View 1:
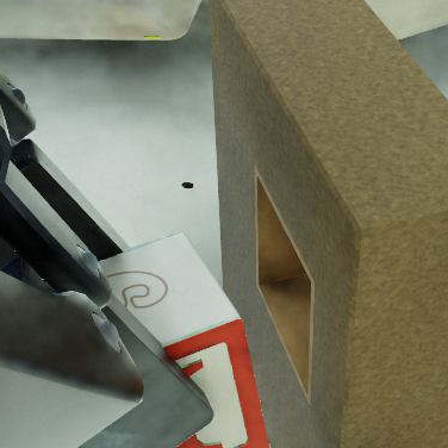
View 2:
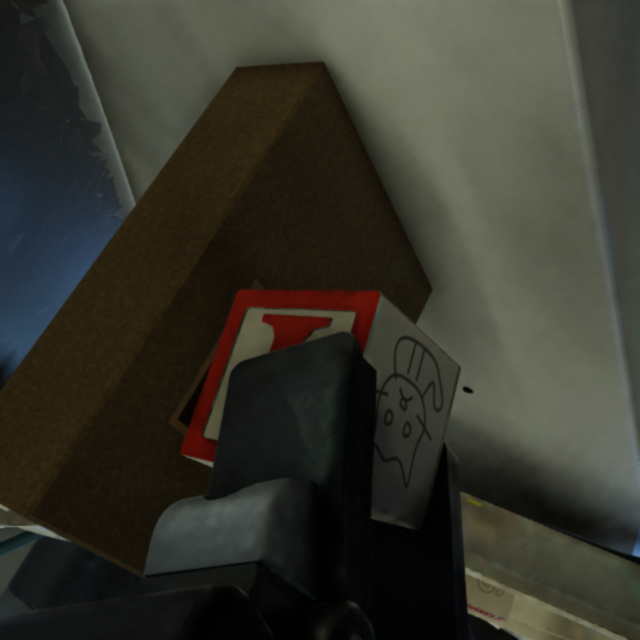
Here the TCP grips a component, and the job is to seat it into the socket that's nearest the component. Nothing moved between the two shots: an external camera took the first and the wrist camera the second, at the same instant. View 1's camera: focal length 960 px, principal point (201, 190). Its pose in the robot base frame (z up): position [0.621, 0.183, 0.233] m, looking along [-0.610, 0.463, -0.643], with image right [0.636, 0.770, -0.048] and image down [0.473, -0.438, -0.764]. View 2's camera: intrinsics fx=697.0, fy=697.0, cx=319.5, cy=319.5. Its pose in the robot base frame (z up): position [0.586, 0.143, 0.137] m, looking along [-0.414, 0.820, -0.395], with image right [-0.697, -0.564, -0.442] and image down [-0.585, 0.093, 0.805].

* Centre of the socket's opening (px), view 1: (282, 284)
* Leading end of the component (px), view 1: (225, 335)
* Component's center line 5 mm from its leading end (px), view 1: (199, 345)
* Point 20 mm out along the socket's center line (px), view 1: (183, 306)
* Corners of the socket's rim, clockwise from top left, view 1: (257, 174), (311, 282), (307, 395), (258, 285)
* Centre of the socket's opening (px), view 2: (255, 390)
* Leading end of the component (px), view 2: (262, 398)
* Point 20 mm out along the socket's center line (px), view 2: (331, 412)
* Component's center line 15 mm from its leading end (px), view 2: (328, 408)
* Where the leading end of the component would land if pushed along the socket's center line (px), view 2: (201, 380)
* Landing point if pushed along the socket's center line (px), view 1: (309, 315)
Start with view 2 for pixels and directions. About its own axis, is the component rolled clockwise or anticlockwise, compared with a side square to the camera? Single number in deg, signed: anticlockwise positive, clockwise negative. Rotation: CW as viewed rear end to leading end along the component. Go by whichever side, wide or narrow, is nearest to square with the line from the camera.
-14
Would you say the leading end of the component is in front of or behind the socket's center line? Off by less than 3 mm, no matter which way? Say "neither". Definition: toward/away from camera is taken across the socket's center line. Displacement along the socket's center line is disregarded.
In front
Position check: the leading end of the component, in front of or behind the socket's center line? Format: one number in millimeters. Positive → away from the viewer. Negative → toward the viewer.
-16.7
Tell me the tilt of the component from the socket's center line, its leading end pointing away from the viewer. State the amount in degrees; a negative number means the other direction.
+4
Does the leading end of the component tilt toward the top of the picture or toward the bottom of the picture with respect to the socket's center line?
Down
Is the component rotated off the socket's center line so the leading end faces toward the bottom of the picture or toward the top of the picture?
Down
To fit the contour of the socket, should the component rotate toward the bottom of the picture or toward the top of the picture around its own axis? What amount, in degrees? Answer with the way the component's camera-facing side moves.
10 deg up
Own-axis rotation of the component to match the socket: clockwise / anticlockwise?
Clockwise
